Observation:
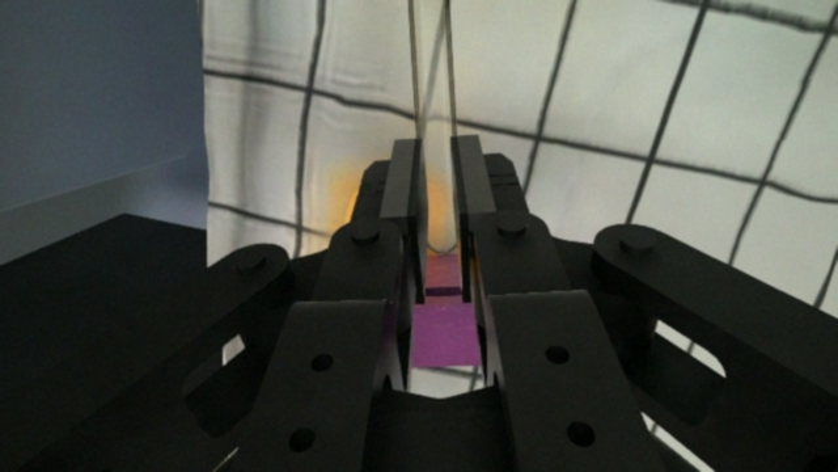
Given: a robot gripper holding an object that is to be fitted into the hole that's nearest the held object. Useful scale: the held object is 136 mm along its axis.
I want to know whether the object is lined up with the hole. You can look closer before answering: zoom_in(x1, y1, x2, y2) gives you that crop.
zoom_in(330, 90, 570, 330)
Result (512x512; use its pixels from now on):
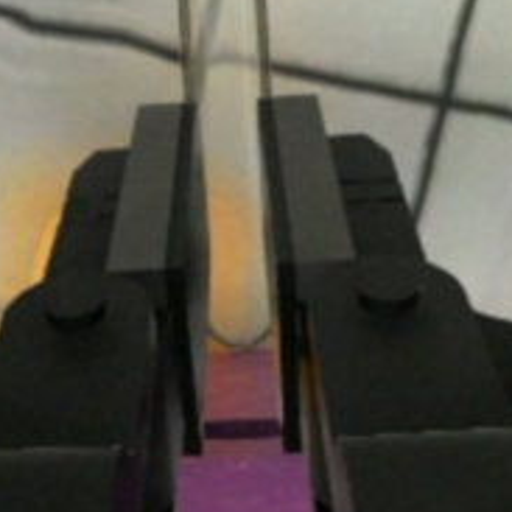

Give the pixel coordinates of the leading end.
[241, 347]

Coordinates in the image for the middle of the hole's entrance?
[245, 429]

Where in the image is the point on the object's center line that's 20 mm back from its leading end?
[233, 200]

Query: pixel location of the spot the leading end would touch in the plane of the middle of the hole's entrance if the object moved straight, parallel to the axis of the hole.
[246, 446]

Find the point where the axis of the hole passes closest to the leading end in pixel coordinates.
[240, 334]

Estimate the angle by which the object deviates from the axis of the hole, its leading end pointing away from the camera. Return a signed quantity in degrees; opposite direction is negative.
5

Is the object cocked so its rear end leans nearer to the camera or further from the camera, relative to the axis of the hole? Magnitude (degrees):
5° nearer

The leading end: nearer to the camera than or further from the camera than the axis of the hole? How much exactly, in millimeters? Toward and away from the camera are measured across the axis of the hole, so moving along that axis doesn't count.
5 mm nearer

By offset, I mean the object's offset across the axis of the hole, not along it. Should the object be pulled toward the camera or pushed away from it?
pushed

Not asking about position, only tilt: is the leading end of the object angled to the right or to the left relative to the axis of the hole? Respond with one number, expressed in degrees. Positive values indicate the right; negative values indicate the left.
0
